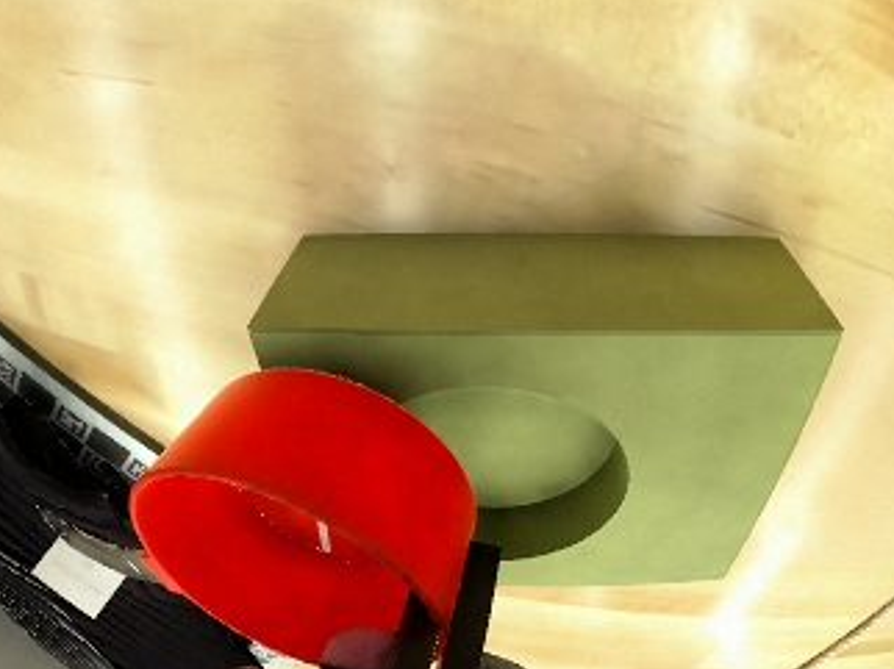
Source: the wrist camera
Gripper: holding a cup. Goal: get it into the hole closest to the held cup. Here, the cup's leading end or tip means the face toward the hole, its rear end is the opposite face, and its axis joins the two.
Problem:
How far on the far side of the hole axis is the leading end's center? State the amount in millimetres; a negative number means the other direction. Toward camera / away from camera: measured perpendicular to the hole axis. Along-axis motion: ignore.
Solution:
-5.2
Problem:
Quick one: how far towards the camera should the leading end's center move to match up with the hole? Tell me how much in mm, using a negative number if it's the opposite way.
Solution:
-5.2
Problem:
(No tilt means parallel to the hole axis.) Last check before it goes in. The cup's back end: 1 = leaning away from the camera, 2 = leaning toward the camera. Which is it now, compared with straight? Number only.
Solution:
2
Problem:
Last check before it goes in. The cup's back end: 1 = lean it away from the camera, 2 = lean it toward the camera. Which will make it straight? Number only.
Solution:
1
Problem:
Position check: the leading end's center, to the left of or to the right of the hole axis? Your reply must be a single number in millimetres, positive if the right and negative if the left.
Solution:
-38.0
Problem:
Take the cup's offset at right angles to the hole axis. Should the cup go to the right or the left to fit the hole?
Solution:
It should go to the right.
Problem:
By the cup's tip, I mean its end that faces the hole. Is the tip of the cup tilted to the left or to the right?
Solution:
The tip is tilted to the right.
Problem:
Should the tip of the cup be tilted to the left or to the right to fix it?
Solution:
The tip should be tilted to the left.
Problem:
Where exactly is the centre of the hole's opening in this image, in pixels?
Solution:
(488, 489)
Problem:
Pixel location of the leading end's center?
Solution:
(336, 479)
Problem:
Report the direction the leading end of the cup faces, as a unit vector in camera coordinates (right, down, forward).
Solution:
[0.27, -0.49, 0.83]
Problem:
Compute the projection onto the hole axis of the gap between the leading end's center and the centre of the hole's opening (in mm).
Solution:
8.8
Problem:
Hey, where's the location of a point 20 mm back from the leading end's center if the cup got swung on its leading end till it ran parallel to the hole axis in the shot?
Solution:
(317, 546)
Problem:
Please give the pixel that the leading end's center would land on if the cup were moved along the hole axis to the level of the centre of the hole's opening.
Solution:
(344, 452)
